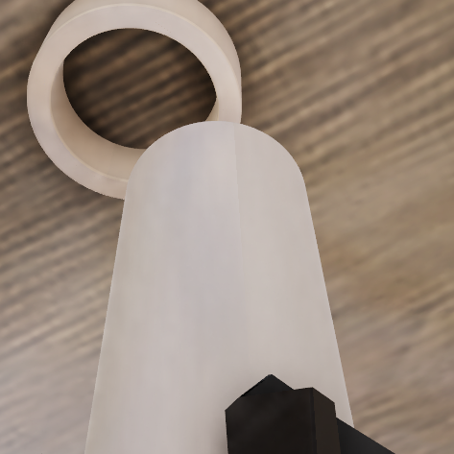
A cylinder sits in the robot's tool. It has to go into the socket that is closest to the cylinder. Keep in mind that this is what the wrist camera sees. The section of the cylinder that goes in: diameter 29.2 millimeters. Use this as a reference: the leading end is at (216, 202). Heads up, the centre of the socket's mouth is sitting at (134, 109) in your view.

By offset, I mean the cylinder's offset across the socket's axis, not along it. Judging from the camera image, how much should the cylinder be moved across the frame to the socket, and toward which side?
16.2 mm toward the left

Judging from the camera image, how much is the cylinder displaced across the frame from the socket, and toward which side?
16.2 mm toward the right

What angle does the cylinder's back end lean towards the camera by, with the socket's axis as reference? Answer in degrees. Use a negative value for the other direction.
1

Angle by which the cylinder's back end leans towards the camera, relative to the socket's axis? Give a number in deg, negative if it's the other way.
1

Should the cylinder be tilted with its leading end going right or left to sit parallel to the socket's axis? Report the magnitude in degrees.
right, 1°

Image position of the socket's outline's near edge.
(142, 29)

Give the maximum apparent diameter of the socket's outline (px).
169 px

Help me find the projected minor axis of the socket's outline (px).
150 px

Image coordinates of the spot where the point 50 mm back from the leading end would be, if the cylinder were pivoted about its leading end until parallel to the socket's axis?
(209, 425)

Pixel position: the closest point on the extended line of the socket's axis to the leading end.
(116, 189)

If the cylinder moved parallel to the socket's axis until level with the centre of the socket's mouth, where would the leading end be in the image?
(218, 121)
